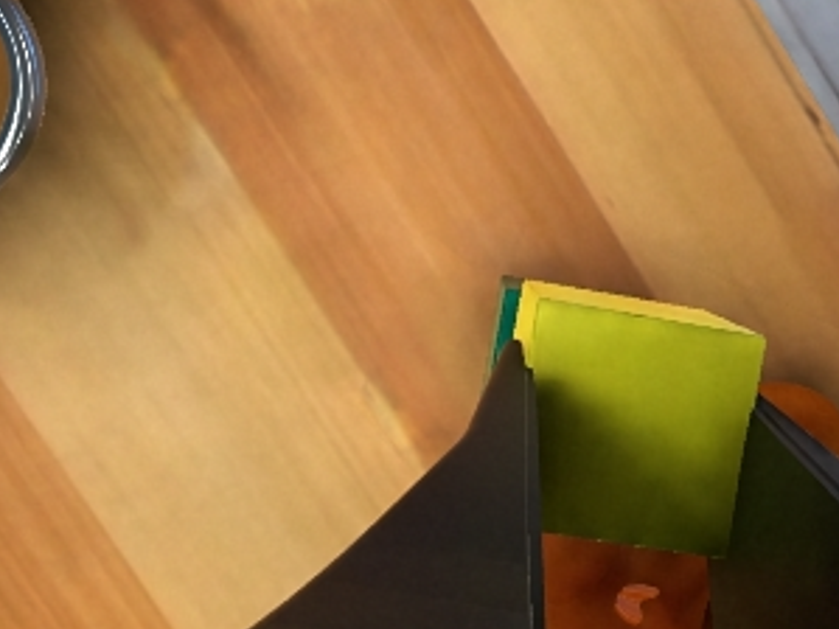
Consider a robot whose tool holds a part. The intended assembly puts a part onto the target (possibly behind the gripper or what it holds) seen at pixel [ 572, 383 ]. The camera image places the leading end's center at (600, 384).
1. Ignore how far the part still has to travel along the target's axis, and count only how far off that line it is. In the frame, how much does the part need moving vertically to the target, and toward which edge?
4 mm, toward the bottom edge
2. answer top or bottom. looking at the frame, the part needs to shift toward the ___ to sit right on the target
bottom
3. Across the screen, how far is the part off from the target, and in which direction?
2 mm to the right
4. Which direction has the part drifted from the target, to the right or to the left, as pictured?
It has drifted to the right.
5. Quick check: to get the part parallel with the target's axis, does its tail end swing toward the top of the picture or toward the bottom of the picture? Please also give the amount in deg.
down, 1°
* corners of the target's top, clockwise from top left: (504, 287), (667, 313), (639, 477), (476, 453)
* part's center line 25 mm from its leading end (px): (628, 422)
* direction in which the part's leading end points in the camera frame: [-0.10, 0.00, 0.99]
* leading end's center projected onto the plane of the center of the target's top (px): (584, 361)
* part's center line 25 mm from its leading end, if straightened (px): (627, 424)
